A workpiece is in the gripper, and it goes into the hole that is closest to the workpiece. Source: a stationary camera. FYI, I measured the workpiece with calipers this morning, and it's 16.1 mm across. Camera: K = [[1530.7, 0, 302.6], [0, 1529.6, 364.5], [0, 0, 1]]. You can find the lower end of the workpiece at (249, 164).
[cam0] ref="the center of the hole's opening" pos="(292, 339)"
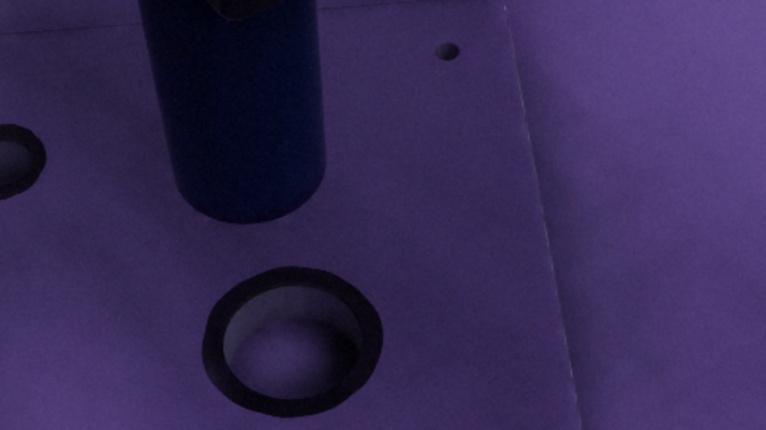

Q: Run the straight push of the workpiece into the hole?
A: No. Shift the workpiece 2.6 mm right. Then slide it straight in.

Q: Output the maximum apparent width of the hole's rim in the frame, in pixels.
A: 141

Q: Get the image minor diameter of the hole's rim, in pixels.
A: 117

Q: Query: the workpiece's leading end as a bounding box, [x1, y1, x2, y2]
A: [173, 105, 327, 227]

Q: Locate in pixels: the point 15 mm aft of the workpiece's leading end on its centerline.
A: (236, 66)

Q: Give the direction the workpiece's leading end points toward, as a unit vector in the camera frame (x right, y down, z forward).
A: [0.06, 0.52, 0.85]

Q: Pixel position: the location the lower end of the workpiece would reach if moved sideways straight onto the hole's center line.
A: (274, 165)

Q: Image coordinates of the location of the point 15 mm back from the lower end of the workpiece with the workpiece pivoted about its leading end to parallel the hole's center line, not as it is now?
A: (237, 64)

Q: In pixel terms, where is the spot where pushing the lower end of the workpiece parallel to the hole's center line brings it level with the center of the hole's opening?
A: (271, 338)
